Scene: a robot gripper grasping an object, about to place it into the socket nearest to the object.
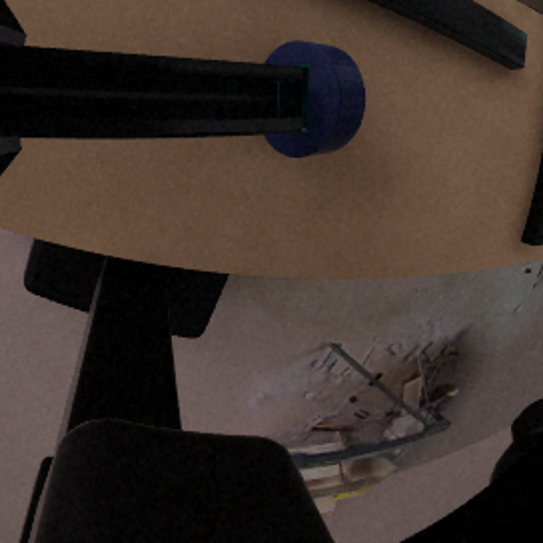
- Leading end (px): (289, 99)
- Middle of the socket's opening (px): (293, 99)
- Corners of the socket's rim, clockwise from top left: (280, 68), (308, 67), (306, 132), (278, 128)
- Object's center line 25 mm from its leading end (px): (256, 99)
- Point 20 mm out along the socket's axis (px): (270, 99)
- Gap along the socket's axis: 11.9 mm
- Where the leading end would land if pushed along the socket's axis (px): (302, 99)
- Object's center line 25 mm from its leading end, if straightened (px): (258, 99)
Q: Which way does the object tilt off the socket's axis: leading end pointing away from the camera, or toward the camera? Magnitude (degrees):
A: Toward, 5°
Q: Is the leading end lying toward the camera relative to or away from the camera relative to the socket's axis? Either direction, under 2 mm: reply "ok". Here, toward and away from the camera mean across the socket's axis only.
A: Toward
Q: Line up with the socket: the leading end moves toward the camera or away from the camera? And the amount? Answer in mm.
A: Away, 7.6 mm
